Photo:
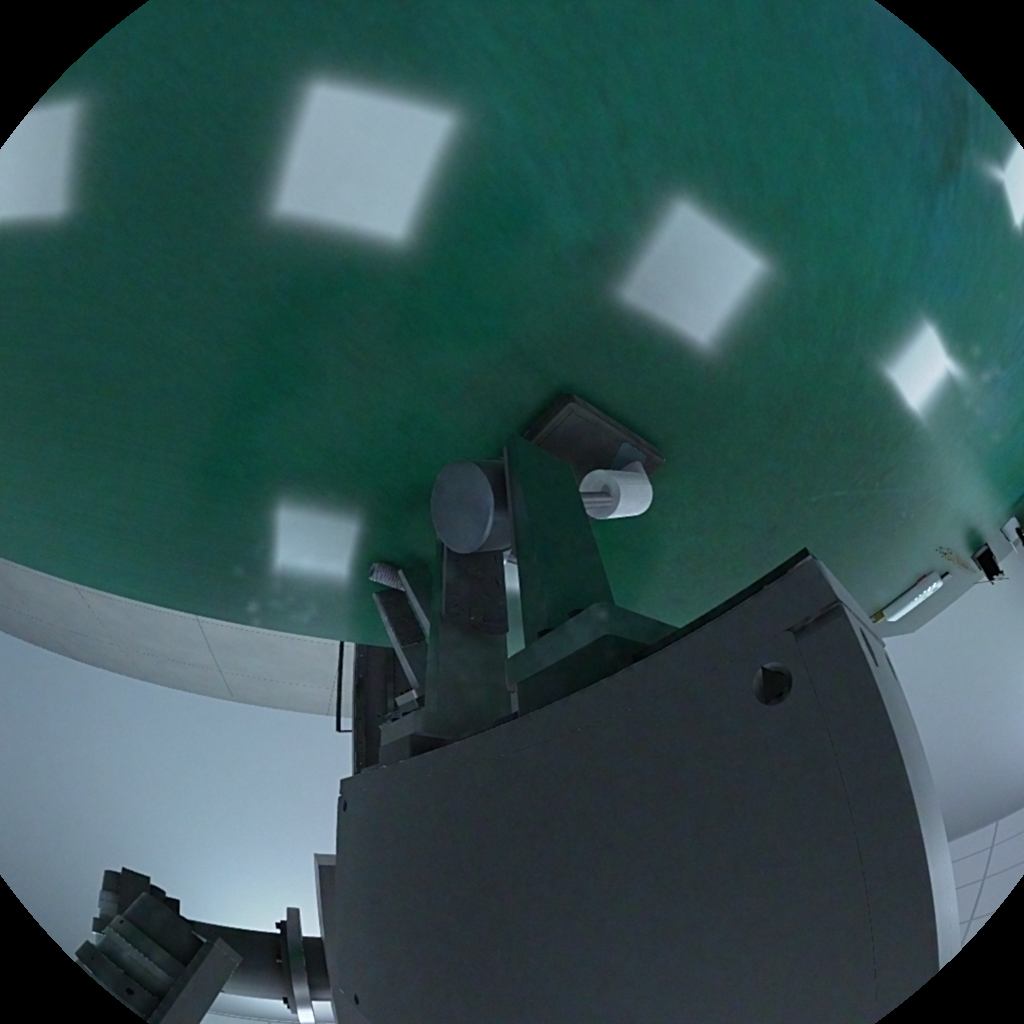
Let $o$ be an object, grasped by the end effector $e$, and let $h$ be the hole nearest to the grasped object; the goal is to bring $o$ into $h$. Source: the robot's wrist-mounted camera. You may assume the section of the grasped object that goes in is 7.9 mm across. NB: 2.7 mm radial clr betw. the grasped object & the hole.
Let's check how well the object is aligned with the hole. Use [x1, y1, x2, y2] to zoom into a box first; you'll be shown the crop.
[550, 460, 650, 560]
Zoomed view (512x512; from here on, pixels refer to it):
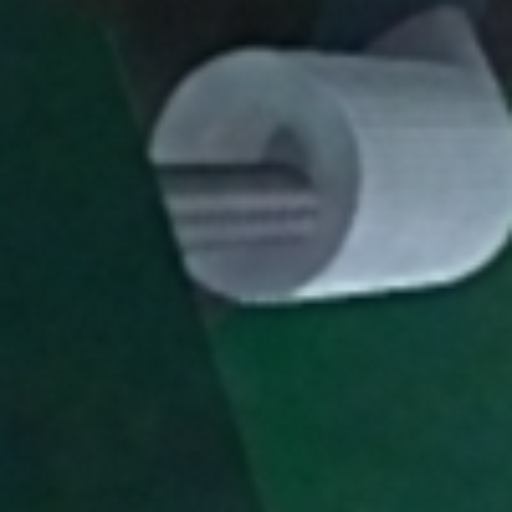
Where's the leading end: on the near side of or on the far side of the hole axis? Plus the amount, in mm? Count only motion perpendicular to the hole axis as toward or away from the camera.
near side, 3.2 mm
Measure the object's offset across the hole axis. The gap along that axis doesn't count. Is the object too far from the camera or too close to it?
Too close to the camera, by 3.2 mm.
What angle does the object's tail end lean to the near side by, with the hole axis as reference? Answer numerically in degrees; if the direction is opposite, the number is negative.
1
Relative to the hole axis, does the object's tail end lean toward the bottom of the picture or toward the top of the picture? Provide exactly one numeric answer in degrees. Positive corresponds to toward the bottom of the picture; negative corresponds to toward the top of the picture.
0
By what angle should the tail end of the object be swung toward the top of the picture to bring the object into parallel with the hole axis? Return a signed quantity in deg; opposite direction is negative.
0
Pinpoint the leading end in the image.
(280, 204)
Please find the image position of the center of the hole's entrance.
(252, 175)
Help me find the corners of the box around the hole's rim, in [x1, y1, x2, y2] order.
[192, 104, 314, 246]
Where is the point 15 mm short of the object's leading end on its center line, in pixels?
(198, 208)
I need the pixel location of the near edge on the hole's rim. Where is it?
(315, 173)
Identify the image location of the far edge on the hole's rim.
(191, 177)
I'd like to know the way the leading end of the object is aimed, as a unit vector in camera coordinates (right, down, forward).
[0.66, -0.04, 0.75]
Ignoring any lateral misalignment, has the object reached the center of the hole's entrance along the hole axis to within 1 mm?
yes
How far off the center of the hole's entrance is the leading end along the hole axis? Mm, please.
0.4 mm
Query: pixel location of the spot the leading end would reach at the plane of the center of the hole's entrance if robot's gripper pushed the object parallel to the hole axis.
(282, 204)
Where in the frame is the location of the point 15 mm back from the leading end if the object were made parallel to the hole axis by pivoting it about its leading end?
(196, 208)
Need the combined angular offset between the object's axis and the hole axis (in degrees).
1°
